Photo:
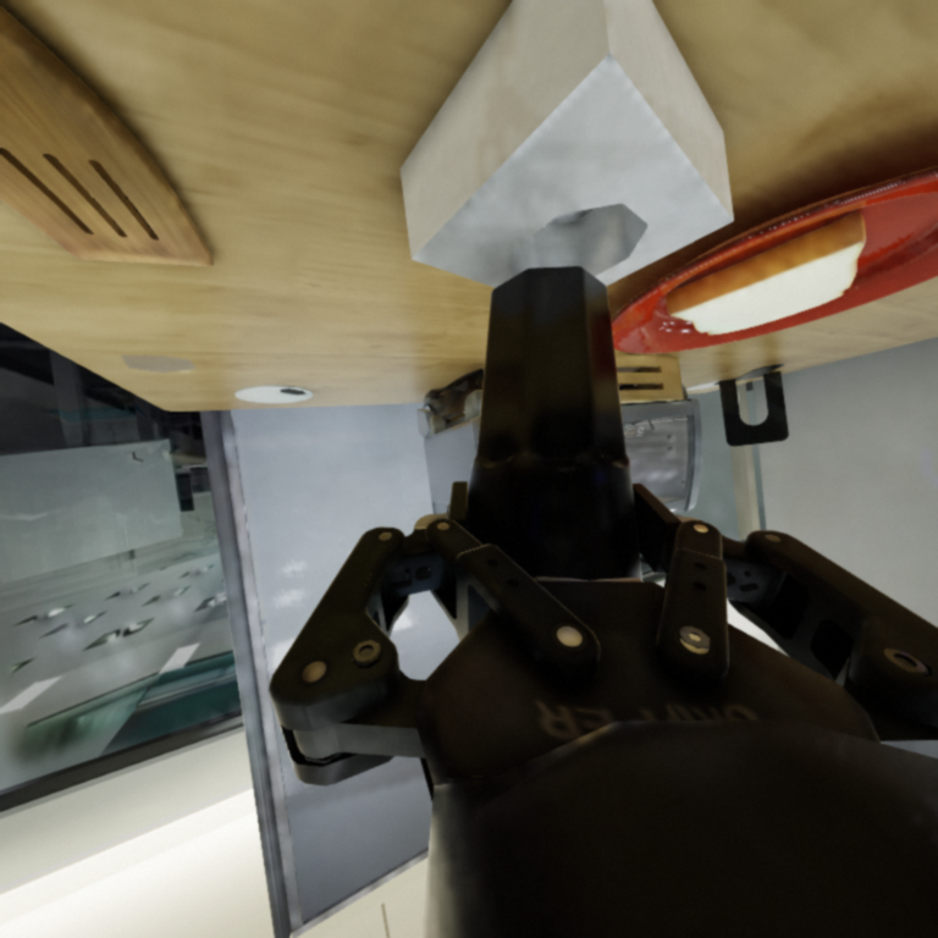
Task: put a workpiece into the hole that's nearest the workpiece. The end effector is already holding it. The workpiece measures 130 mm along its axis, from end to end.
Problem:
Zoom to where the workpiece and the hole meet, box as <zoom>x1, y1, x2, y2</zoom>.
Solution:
<zoom>290, 120, 800, 630</zoom>
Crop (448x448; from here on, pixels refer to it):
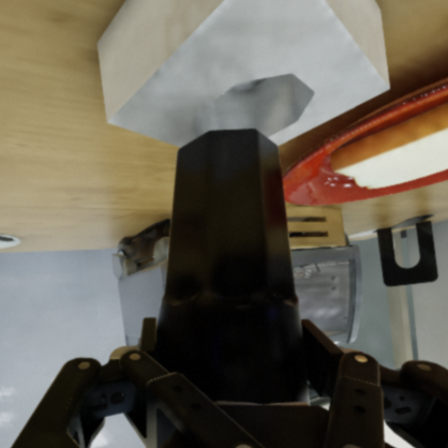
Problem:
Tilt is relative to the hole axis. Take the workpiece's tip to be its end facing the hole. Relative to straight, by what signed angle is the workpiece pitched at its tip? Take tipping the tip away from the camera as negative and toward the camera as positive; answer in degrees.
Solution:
-6°
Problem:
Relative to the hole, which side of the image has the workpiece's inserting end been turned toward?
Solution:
Right
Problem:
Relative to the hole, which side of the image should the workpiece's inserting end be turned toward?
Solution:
Left
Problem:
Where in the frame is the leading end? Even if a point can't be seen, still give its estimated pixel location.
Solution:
(224, 157)
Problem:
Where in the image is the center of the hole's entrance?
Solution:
(249, 117)
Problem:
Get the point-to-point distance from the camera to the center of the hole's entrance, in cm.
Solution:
19.3 cm
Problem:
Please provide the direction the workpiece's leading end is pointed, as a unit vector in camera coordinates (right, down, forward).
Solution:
[0.01, -1.00, 0.06]
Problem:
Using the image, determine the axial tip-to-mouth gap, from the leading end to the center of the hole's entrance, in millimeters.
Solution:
17.4 mm
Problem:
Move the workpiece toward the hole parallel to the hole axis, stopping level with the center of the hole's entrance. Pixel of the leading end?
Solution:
(220, 125)
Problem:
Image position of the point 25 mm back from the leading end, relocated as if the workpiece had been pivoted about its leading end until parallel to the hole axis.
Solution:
(230, 204)
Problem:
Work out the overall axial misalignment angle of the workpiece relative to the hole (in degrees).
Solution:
8°
